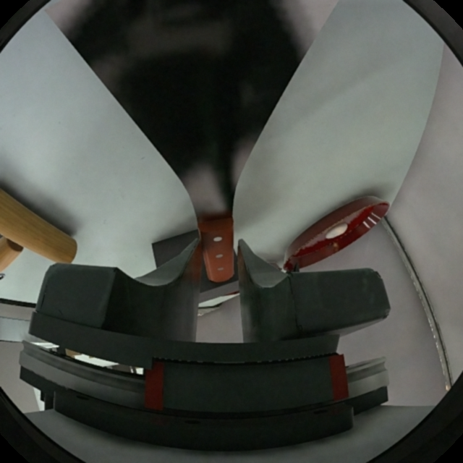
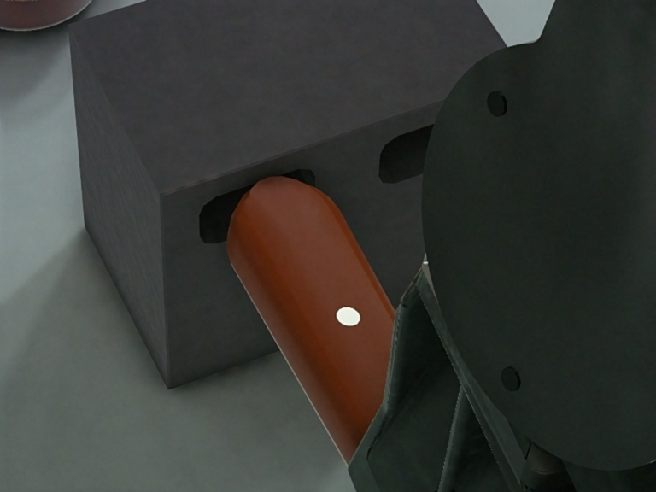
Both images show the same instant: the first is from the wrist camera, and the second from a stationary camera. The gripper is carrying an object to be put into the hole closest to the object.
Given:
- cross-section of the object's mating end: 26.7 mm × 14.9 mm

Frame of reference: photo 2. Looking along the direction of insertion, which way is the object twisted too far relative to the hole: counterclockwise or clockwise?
clockwise

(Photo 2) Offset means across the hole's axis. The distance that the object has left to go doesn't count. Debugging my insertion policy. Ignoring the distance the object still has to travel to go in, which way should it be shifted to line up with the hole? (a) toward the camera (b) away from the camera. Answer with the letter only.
b

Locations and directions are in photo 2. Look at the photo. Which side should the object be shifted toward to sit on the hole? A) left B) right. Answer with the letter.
A
